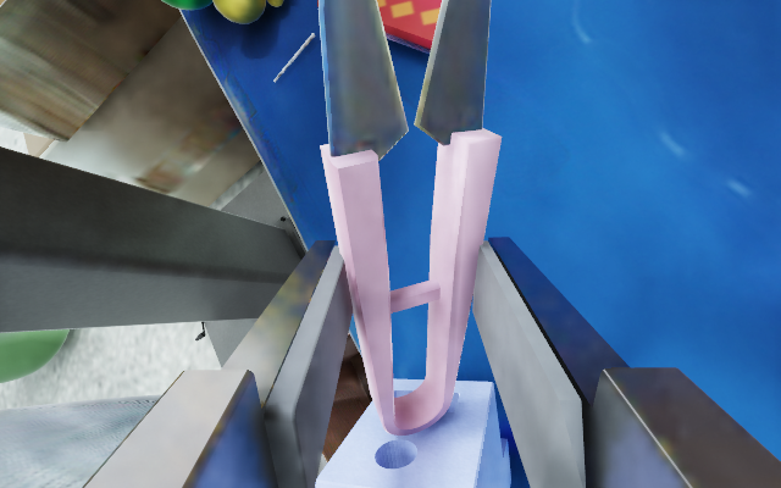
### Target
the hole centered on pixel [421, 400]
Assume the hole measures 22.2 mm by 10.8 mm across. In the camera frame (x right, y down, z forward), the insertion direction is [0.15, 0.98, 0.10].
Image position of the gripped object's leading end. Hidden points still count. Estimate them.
[411, 416]
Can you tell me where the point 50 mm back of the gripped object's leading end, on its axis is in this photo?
[411, 272]
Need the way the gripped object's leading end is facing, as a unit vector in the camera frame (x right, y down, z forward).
[0.03, 0.83, 0.56]
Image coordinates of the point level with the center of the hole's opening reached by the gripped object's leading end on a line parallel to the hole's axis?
[413, 429]
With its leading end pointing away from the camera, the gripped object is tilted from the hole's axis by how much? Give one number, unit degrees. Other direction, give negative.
28
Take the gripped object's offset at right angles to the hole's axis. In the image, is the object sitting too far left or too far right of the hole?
Left
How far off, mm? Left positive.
4 mm
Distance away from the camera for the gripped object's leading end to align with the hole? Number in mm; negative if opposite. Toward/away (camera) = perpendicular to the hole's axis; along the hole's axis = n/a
14
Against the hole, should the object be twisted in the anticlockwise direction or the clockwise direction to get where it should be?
clockwise
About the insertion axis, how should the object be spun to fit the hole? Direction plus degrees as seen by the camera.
CW 38°
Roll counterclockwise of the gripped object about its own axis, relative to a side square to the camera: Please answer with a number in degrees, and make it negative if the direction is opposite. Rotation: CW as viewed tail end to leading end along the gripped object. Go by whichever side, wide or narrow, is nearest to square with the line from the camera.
23
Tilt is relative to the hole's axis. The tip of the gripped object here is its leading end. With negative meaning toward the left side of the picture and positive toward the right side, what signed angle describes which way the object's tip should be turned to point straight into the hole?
+5°
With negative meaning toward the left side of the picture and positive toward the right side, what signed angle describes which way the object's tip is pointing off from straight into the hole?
-5°
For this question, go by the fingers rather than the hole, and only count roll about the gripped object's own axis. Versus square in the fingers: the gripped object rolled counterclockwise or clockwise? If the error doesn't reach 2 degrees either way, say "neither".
counterclockwise
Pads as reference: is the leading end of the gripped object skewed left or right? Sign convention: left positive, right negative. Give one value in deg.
0
